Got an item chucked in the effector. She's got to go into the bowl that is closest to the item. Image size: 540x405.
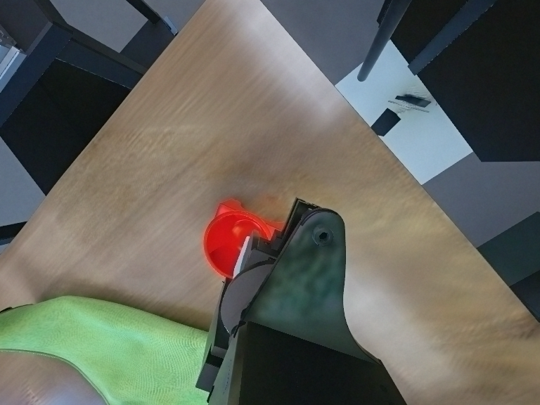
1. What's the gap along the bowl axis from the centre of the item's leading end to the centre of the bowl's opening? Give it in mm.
8.3 mm
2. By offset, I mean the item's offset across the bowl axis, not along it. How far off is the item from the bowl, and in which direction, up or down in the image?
3.5 mm down
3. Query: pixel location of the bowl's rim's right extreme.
[269, 249]
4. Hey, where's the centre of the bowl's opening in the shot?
[237, 246]
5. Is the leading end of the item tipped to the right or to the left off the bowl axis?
Left
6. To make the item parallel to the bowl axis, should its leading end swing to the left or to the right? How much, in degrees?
Right, 16°
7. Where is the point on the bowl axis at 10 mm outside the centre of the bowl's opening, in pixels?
[232, 252]
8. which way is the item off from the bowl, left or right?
right
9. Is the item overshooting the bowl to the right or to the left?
right
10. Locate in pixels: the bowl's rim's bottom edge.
[237, 277]
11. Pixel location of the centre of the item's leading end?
[259, 258]
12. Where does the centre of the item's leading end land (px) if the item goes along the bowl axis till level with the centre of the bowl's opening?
[262, 253]
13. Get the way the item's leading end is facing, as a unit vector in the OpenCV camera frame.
[-0.09, -0.19, 0.98]
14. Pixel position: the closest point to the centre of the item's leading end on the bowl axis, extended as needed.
[233, 251]
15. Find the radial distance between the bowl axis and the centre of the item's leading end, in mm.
16.6 mm
